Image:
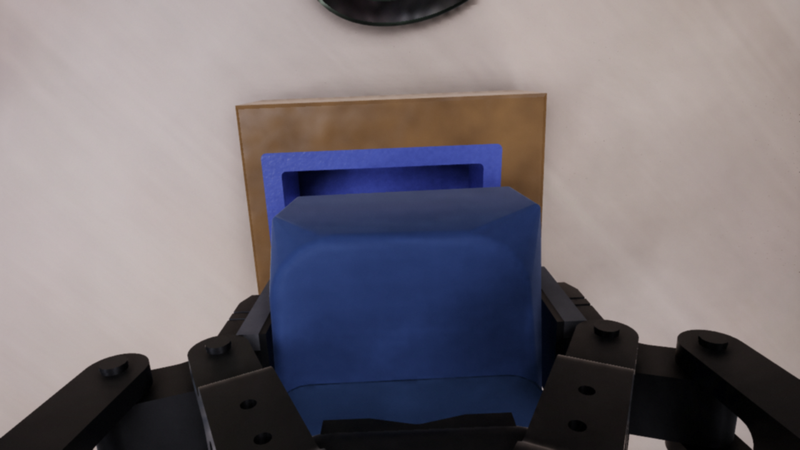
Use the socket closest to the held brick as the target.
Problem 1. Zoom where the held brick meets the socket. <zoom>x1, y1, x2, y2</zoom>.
<zoom>240, 0, 690, 450</zoom>
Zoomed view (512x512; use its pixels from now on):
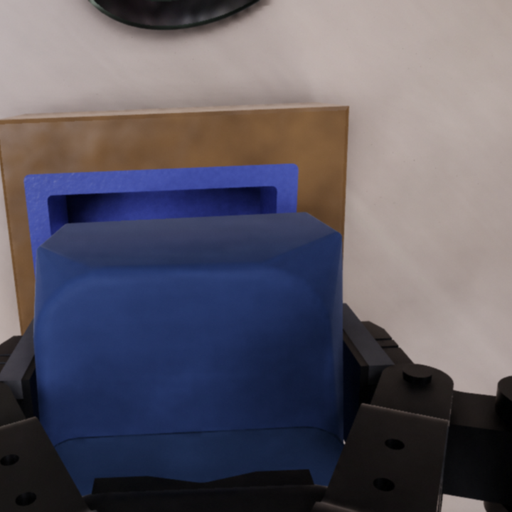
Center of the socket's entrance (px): [167, 301]
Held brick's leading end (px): [191, 336]
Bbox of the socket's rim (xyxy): [46, 185, 276, 405]
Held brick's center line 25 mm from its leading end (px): [194, 373]
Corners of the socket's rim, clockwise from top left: [46, 195], [276, 185], [275, 395], [68, 405]
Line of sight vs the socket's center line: 21 deg
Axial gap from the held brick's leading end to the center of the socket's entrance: 18.6 mm
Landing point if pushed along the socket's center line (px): [189, 311]
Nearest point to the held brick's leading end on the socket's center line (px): [167, 325]
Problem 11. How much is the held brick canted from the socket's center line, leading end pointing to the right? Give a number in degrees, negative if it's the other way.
+1
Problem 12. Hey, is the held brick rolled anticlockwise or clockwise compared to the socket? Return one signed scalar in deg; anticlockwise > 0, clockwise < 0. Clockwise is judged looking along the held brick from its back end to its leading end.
0
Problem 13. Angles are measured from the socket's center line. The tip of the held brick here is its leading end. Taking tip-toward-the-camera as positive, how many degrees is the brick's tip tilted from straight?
-4 degrees
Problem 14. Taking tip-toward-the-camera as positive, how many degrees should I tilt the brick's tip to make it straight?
4 degrees
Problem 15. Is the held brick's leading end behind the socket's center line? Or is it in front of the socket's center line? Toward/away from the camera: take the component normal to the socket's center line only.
Behind
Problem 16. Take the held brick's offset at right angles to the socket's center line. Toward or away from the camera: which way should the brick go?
Toward the camera
